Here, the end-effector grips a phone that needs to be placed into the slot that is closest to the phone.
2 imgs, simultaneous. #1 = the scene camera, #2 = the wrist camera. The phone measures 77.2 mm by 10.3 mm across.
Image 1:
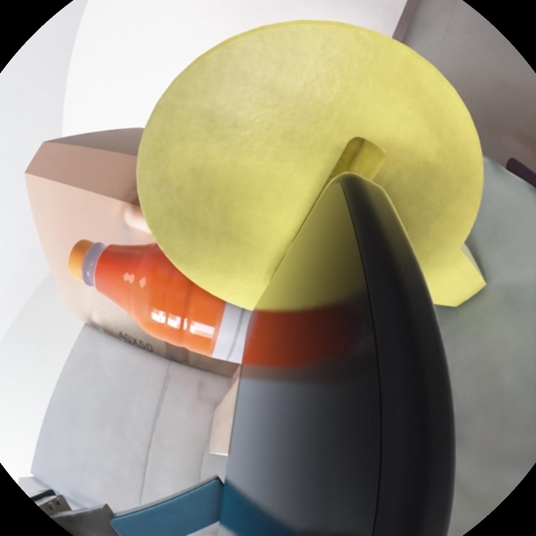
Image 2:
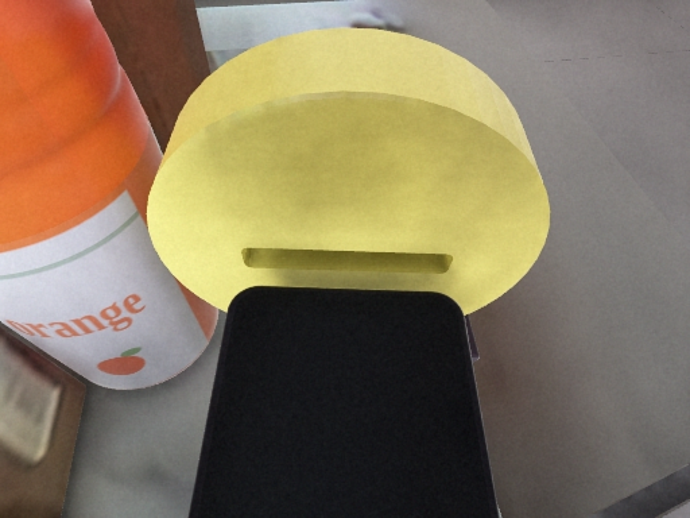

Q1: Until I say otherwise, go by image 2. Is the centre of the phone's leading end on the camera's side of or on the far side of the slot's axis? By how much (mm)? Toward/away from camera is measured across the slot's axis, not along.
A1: Camera's side, 9 mm

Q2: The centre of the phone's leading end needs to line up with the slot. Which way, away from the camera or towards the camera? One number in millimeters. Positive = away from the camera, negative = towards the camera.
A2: 9

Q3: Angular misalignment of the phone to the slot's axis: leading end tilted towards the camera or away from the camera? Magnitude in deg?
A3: 0°

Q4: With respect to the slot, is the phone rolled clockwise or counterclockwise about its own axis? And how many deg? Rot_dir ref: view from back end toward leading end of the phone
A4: Clockwise, 1°
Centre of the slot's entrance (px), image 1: (316, 233)
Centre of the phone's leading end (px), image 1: (293, 266)
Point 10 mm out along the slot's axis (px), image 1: (317, 252)
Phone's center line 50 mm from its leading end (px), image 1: (282, 438)
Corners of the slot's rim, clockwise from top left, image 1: (353, 132), (390, 153), (292, 290), (267, 284)
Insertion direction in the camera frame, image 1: [0.10, -0.77, 0.63]
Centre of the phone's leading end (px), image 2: (346, 293)
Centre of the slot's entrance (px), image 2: (347, 261)
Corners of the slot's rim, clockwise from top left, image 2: (239, 247), (455, 254), (446, 273), (245, 267)
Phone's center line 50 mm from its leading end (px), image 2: (345, 451)
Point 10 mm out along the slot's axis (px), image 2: (347, 283)
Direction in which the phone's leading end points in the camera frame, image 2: [0.01, -0.82, 0.57]
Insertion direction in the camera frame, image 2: [0.01, -0.82, 0.57]
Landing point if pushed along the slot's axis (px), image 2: (347, 247)
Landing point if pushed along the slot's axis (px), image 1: (294, 227)
